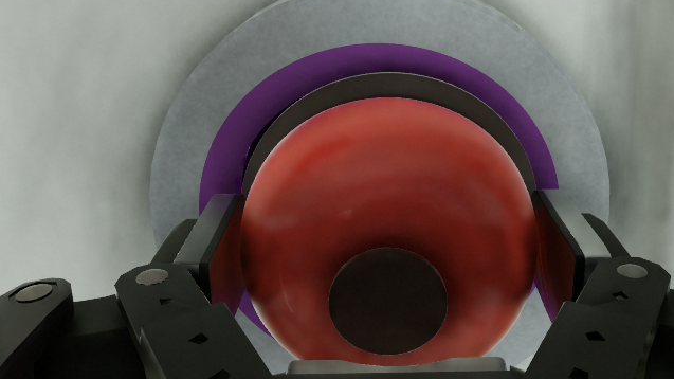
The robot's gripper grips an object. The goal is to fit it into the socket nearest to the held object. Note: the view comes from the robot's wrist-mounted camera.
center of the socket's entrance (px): (378,218)
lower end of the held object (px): (389,210)
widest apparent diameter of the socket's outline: 293 px
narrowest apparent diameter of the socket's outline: 264 px
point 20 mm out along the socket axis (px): (378,254)
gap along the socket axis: 3 mm
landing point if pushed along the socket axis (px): (388,205)

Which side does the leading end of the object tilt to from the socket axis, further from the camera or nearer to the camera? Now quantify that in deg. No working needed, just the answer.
0°

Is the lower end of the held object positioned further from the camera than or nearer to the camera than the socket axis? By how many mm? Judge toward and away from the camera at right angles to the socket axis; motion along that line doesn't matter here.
nearer, 3 mm

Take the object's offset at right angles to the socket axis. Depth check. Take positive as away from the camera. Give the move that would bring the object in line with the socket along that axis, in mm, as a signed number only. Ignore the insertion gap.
+3
